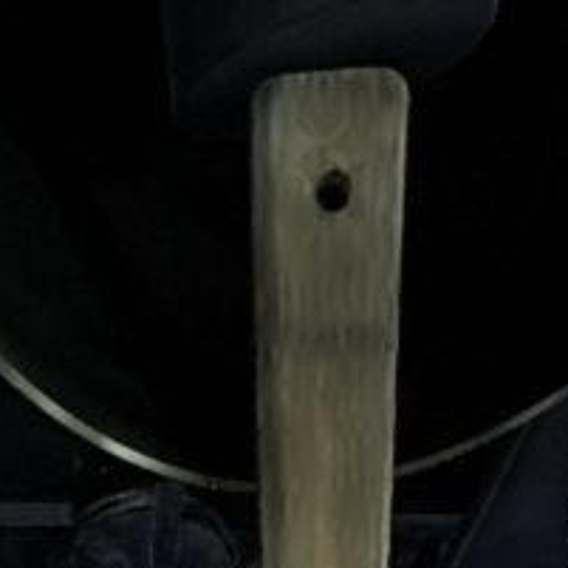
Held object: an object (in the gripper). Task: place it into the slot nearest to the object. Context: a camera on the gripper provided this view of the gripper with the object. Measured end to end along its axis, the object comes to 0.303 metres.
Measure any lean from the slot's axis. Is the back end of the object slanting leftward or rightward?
It slants leftward.
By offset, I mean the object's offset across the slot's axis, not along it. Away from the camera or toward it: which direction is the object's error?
Toward the camera.
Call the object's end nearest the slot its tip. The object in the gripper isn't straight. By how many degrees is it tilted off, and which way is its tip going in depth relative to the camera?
21°, tip away from the camera
